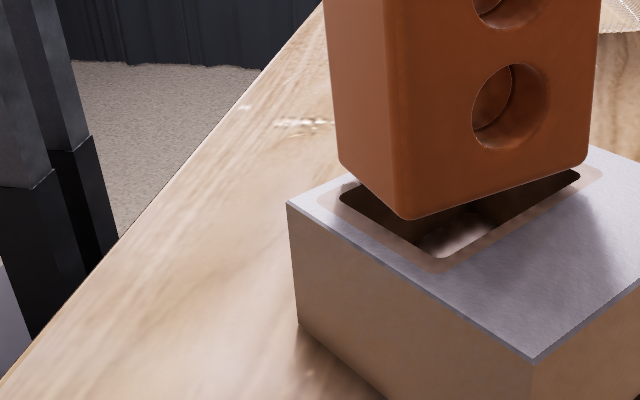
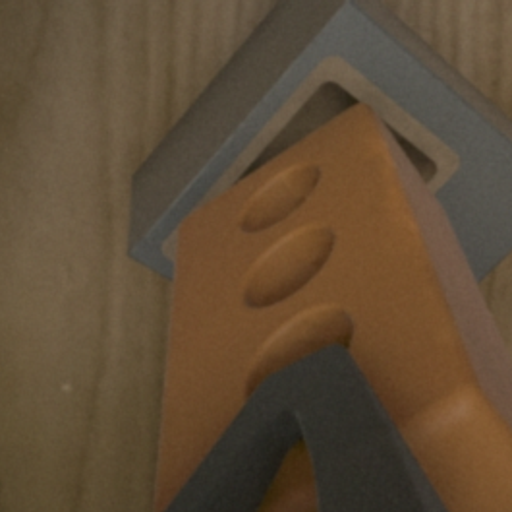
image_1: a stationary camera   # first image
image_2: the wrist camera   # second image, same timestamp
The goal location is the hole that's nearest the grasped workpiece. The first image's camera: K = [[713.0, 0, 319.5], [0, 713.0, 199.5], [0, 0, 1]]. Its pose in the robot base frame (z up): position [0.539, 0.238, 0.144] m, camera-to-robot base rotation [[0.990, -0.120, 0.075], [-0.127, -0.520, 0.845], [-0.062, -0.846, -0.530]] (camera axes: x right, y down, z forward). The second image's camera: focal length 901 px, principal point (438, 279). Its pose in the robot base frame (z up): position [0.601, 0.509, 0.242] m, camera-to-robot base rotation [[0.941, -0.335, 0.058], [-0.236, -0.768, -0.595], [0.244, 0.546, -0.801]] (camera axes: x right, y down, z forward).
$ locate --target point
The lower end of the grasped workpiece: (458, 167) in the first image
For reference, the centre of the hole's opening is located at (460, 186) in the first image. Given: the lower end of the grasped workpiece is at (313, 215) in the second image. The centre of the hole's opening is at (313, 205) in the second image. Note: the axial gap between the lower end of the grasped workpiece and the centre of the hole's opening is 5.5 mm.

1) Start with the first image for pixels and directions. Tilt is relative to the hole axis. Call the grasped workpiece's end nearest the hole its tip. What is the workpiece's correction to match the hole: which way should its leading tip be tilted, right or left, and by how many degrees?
Left, 2.8 degrees
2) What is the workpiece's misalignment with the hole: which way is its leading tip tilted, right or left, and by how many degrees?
Right, 2.8 degrees
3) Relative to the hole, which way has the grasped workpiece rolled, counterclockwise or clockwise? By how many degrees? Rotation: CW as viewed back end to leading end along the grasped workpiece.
Clockwise, 14.7°
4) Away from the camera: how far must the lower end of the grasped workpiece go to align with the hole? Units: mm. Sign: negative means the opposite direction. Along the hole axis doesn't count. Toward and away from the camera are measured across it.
-0.5
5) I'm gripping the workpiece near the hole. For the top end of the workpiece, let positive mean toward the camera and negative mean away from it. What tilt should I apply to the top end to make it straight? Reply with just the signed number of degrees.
2.1
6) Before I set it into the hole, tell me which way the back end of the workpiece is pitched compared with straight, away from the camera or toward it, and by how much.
Away from the camera by 2.1°
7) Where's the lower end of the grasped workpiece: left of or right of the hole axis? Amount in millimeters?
Left, 0.6 mm
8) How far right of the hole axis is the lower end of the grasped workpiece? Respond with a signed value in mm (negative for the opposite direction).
-0.6
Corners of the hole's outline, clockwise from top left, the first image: (334, 197), (475, 130), (585, 175), (440, 261)
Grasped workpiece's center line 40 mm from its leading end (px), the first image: (457, 16)
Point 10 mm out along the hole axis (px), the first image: (461, 153)
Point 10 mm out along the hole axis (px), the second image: (318, 225)
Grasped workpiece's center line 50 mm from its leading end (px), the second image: (334, 331)
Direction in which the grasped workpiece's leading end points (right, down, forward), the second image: [-0.20, -0.52, 0.83]
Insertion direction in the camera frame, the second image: [-0.24, -0.55, 0.80]
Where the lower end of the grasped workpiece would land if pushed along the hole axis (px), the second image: (310, 204)
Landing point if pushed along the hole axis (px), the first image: (458, 185)
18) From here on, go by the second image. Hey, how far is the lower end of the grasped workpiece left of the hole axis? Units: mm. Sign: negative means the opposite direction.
0.5
